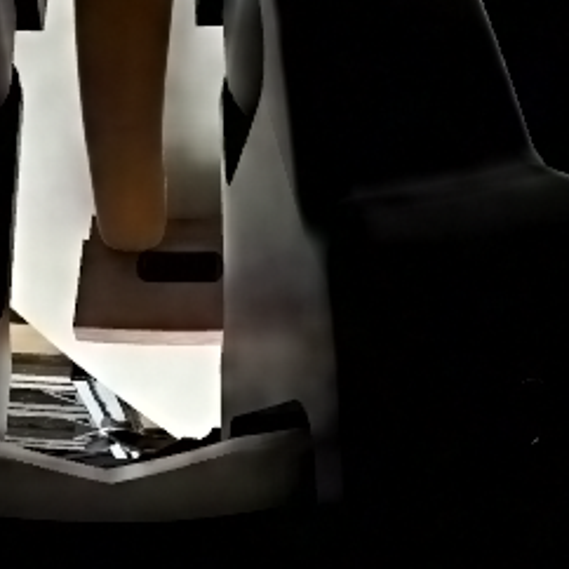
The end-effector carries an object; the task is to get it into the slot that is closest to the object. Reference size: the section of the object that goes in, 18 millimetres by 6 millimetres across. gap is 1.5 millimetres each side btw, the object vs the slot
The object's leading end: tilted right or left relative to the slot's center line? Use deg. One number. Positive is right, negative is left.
0
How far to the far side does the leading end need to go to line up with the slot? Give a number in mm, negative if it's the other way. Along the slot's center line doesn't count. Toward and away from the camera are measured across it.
-6.2
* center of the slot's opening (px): [180, 266]
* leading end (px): [131, 243]
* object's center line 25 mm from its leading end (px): [132, 216]
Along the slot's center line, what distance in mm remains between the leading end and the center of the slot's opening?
Can't tell exactly from this far: about 0 to 13 mm. A closer look would help.
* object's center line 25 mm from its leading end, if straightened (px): [132, 216]
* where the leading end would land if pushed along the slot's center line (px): [131, 244]
